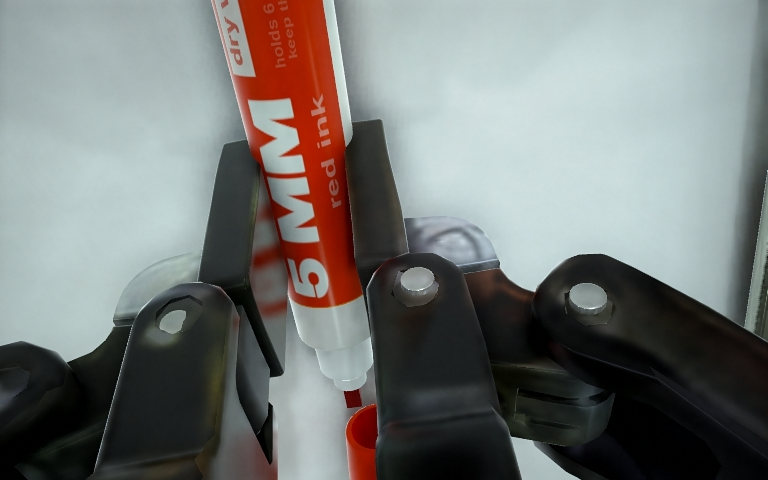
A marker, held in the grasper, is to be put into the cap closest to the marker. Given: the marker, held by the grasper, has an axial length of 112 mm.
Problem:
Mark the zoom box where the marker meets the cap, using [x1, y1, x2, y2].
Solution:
[270, 280, 470, 480]
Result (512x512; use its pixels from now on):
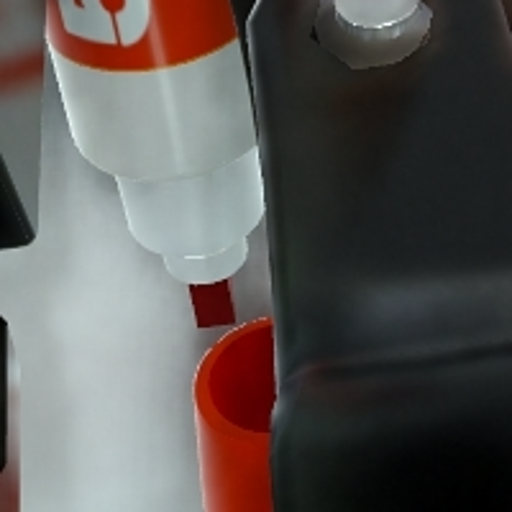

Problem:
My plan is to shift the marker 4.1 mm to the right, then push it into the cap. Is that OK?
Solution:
Yes. It's already straight, so go ahead.
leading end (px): (216, 313)
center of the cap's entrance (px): (277, 376)
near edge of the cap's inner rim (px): (288, 431)
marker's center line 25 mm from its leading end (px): (167, 73)
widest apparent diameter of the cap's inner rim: 139 px
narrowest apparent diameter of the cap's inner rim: 105 px
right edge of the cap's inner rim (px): (345, 362)
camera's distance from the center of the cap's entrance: 14.3 cm
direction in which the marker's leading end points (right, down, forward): [0.12, 0.86, 0.50]
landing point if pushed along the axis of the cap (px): (230, 385)
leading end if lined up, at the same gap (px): (265, 304)
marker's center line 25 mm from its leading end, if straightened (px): (169, 74)
